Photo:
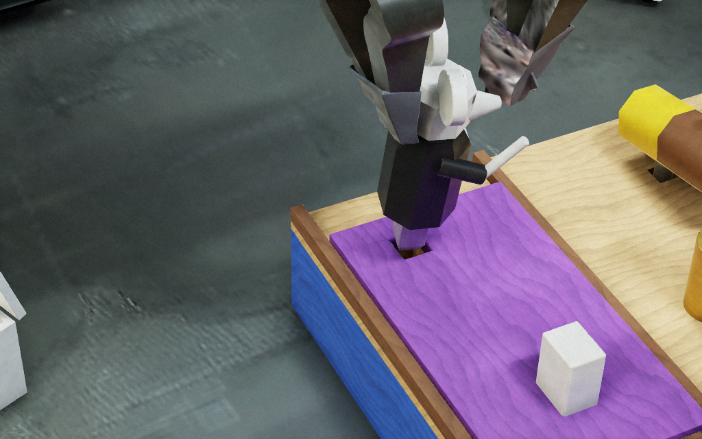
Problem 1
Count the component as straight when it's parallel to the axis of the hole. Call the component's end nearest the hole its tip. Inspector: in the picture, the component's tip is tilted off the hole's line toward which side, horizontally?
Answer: Left

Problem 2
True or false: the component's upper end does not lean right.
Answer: false

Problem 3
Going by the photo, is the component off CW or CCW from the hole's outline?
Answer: It's off 14° CW.

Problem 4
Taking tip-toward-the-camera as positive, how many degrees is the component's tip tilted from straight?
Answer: -10 degrees

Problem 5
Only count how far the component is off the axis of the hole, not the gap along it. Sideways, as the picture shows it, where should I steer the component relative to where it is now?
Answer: Further right

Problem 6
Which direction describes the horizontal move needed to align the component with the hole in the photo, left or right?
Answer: Right

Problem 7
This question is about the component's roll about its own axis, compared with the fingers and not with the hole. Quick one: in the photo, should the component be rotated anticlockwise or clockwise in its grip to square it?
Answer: It should be rotated anticlockwise in its grip.

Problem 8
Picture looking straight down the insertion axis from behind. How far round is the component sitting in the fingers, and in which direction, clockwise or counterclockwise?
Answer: 18° clockwise

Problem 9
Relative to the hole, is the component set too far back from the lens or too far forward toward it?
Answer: Too far forward toward the lens, 1 mm.

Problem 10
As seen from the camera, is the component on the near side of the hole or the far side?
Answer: near
